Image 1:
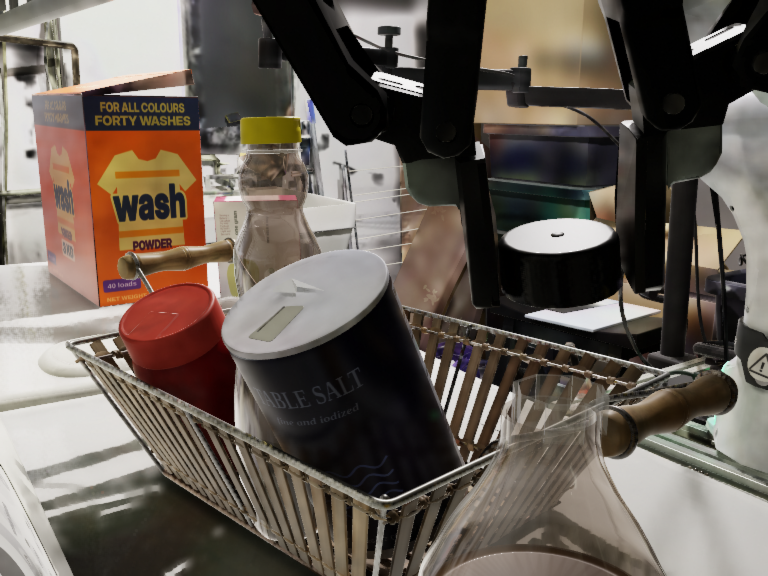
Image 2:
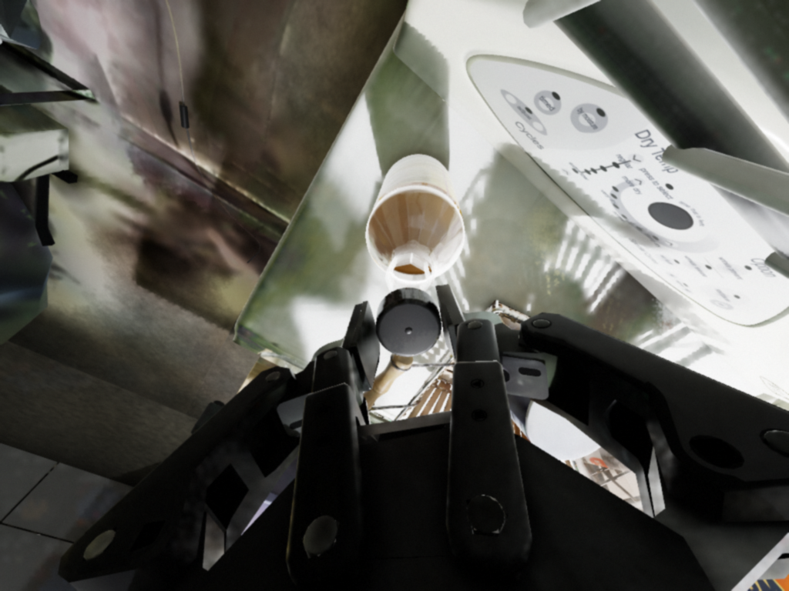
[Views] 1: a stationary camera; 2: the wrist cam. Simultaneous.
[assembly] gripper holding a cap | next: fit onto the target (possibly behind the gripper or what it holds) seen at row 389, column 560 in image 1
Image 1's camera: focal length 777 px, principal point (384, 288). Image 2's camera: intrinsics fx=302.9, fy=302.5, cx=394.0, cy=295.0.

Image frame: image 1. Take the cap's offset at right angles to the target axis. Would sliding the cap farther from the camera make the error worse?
Yes
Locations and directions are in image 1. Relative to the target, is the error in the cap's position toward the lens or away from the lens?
Away from the lens
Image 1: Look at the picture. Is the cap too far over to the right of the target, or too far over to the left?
left
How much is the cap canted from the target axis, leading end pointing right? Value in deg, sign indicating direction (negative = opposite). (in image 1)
5
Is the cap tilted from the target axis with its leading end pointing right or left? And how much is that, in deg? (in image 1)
right, 5°
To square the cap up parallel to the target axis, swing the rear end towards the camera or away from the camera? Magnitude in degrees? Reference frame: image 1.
away, 10°
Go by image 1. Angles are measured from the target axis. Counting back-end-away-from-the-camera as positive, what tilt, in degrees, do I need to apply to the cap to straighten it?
10 degrees
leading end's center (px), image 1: (560, 284)
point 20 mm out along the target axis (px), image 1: (564, 313)
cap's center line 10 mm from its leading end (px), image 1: (559, 247)
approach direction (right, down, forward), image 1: [0.00, 0.98, 0.22]
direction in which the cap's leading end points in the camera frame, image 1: [0.12, 0.92, 0.36]
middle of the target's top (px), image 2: (407, 281)
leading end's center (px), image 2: (407, 316)
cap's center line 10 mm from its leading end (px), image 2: (408, 327)
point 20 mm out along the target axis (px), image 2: (405, 303)
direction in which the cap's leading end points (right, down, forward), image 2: [0.03, -0.42, 0.91]
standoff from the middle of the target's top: 26.7 mm
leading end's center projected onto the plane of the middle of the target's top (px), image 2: (410, 285)
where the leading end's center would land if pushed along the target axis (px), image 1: (554, 385)
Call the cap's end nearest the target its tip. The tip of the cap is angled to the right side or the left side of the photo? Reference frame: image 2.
It is angled to the left side.
